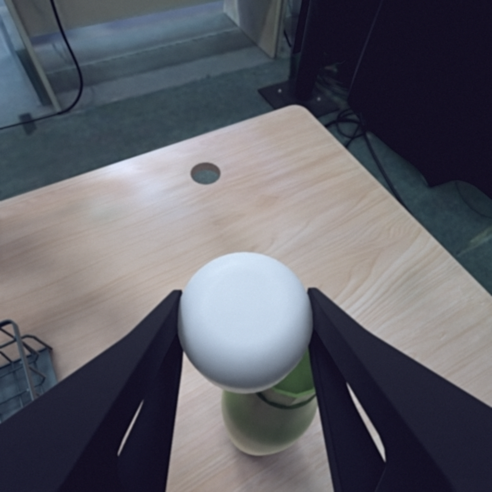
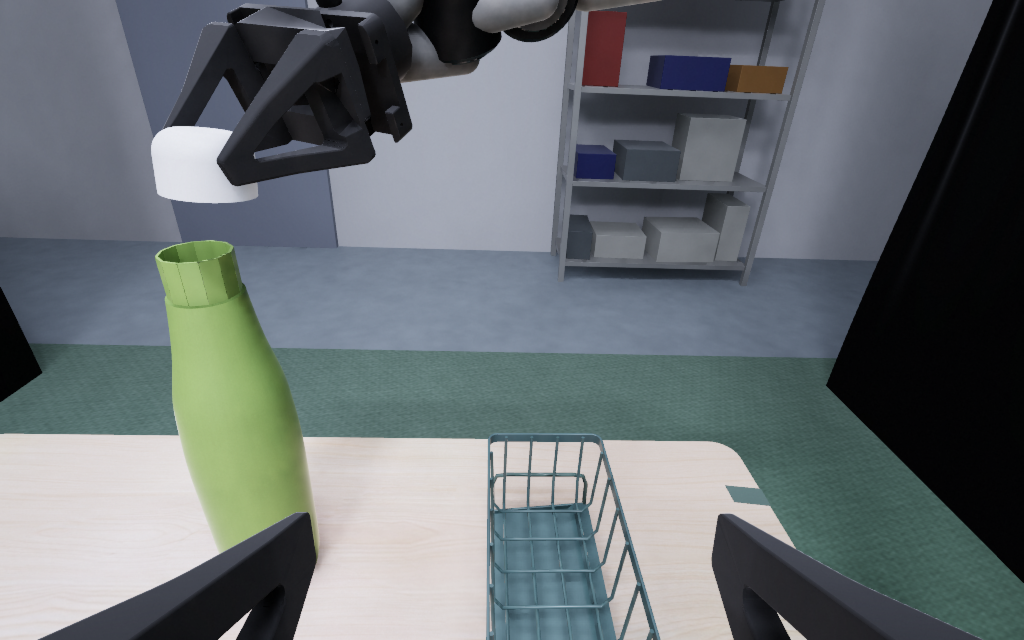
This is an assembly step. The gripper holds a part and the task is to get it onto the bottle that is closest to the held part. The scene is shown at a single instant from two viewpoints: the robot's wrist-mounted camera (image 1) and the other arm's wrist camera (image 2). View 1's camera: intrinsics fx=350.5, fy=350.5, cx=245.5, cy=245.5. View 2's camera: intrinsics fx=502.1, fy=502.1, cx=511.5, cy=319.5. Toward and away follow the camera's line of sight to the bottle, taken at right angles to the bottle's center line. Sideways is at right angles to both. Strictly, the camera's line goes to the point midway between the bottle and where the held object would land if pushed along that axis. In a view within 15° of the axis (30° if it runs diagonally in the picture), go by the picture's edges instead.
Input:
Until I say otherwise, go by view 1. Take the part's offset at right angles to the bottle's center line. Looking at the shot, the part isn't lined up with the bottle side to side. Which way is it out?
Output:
Left
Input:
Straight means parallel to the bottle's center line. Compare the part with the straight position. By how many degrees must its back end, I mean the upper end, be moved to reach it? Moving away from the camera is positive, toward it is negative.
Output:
+6°
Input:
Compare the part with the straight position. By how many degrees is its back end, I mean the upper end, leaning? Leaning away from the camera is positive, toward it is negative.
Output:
-6°
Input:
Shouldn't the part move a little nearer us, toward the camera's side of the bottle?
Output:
No
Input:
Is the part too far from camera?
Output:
No
